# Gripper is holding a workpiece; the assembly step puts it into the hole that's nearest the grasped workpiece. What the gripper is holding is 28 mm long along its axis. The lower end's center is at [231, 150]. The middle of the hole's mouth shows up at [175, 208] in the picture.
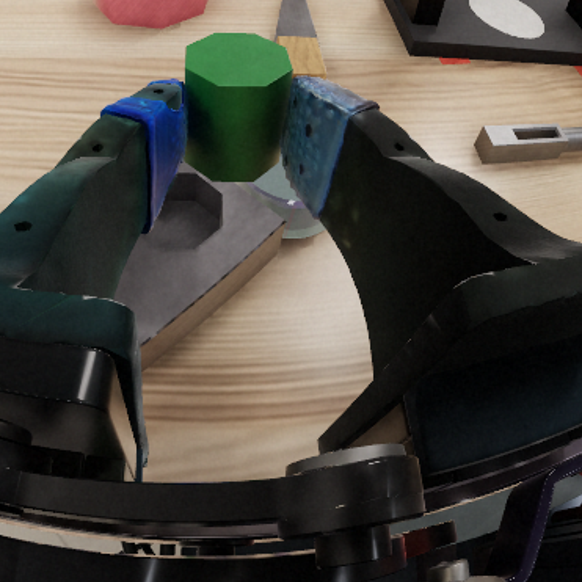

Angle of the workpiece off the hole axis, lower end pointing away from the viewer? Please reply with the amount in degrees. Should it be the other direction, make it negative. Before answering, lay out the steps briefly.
Lower end at [231, 150]
20 mm back along its center line: [236, 86]
If it were straight, that would be at [235, 92]
The difference has a component of 6.6 px away from the viewer
At about 2.8 px/mm, that's 6.6 / 2.8 = 2.4 mm
Its upper end leans asin(2.4 / 20) = 7° that way, so its lower end points toward the viewer
Answer: -7

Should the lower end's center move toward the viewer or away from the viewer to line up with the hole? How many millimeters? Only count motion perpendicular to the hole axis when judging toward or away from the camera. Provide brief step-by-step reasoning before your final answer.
Lower end at [231, 150], hole at [175, 208]
Gap along the axis ≈ 29.8 mm
Pushed straight in, it lands at [224, 214]
Its miss has a component of 4.7 px toward the viewer
Scale that way ≈ 2.66 px/mm
Offset = 4.7 / 2.66 = 1.8 mm
Answer: Away, 1.8 mm

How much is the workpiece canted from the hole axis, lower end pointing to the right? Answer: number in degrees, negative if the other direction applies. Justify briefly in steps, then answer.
Lower end at [231, 150]
20 mm back along its center line: [236, 86]
If it were straight, that would be at [235, 92]
The difference has a component of 0.5 px to the right
At about 4.26 px/mm, that's 0.5 / 4.26 = 0.1 mm
Its upper end leans asin(0.1 / 20) = 0° that way
Answer: 0

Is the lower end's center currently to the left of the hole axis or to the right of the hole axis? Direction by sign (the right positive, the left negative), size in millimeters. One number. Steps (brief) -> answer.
Lower end at [231, 150], hole at [175, 208]
Gap along the axis ≈ 29.8 mm
Pushed straight in, it lands at [224, 214]
Its miss has a component of 49.4 px to the right
Scale that way ≈ 3.28 px/mm
Offset = 49.4 / 3.28 = 15.1 mm
Answer: 15.1
